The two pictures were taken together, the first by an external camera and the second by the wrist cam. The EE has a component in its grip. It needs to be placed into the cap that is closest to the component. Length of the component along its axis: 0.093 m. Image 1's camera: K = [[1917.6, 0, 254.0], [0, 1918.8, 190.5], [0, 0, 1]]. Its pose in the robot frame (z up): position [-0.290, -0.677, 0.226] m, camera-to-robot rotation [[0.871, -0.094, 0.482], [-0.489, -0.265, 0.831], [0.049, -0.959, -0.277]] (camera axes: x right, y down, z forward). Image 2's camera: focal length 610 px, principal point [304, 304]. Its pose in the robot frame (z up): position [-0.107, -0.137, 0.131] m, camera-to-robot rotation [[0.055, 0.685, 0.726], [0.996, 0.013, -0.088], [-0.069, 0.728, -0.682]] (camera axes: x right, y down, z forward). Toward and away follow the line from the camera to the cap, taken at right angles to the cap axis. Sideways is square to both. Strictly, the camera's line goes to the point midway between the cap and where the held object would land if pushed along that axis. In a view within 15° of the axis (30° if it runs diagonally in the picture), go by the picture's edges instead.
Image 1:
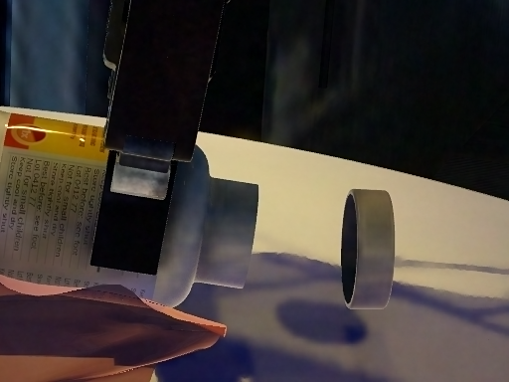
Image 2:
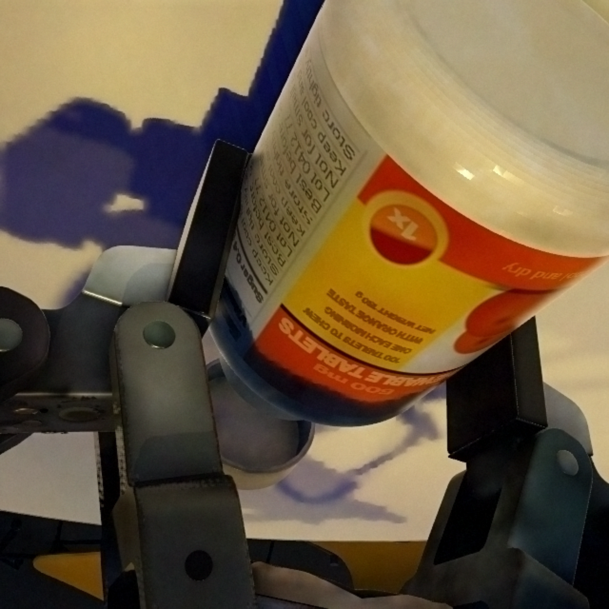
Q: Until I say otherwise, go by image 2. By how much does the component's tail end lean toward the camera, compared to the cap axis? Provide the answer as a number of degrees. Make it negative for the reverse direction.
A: 5.7
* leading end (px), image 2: [285, 354]

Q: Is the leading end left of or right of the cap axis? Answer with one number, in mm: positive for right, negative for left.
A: -0.5

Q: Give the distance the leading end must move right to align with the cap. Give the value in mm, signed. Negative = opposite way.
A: 0.5

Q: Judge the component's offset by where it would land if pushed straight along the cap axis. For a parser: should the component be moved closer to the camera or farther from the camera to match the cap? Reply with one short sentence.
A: It should be moved farther from the camera.

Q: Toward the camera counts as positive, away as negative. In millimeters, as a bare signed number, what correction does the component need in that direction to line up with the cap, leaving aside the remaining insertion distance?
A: -4.5
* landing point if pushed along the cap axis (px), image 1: [350, 238]

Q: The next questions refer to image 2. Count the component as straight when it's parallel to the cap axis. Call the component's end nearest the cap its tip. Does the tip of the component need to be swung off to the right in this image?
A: Yes.
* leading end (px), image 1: [249, 236]
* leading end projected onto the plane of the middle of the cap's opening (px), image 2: [245, 419]
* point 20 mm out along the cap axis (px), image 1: [289, 247]
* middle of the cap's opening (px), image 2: [253, 409]
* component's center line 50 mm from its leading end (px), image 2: [383, 234]
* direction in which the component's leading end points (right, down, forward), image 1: [0.98, 0.15, 0.08]
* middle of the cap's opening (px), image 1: [349, 248]
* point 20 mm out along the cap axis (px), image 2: [276, 372]
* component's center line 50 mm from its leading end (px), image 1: [99, 213]

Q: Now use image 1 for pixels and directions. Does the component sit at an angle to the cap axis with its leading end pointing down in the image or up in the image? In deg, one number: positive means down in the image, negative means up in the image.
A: 7.3

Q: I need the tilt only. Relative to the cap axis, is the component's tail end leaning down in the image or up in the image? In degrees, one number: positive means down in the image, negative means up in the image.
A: -7.3
